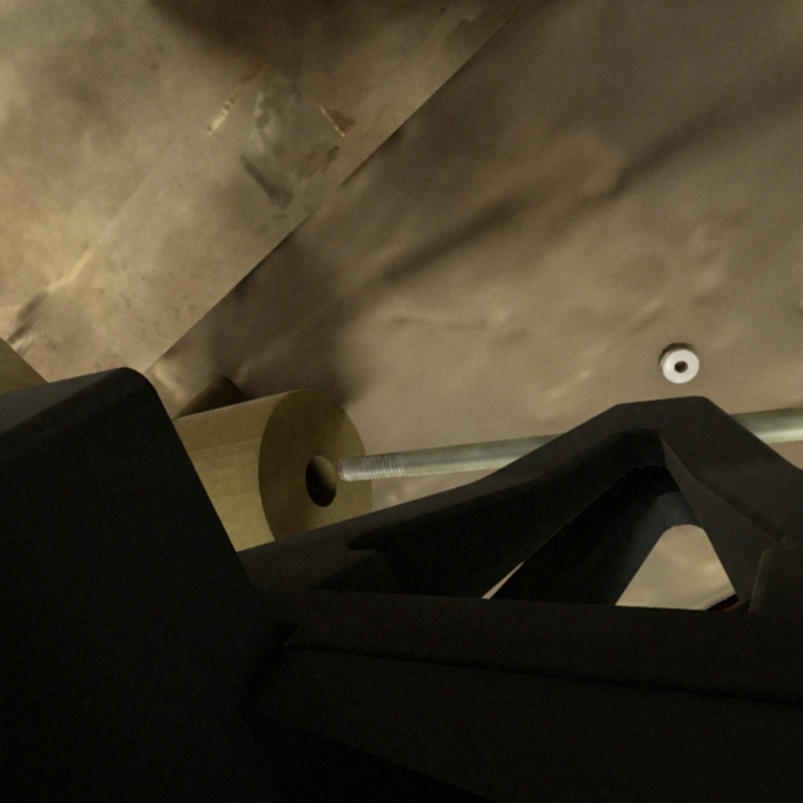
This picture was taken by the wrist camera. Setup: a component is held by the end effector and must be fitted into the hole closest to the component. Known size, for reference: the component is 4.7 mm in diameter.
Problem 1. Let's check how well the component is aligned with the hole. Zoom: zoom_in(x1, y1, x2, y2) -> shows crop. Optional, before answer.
zoom_in(290, 400, 460, 570)
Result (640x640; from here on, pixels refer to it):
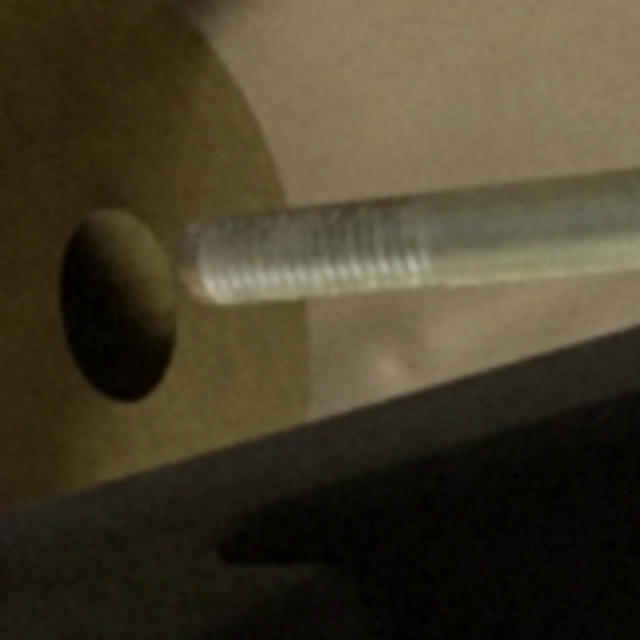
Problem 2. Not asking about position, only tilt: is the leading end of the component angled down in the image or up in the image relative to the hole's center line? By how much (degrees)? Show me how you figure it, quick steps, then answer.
Leading end at (180, 264)
10 mm back along its center line: (342, 247)
If it were straight, that would be at (342, 238)
The difference has a component of 9.8 px down in the image
At about 19.98 px/mm, that's 9.8 / 19.98 = 0.5 mm
Its back end leans asin(0.5 / 10) = 3° that way, so its leading end points up in the image
Answer: up, 3 degrees
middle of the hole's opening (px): (120, 305)
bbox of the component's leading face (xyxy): [156, 223, 204, 305]
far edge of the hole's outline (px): (175, 295)
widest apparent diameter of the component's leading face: 83 px
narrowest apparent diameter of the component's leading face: 47 px
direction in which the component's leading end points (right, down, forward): [-0.86, 0.13, 0.49]
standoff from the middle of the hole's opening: 3.9 mm
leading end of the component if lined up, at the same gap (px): (180, 295)
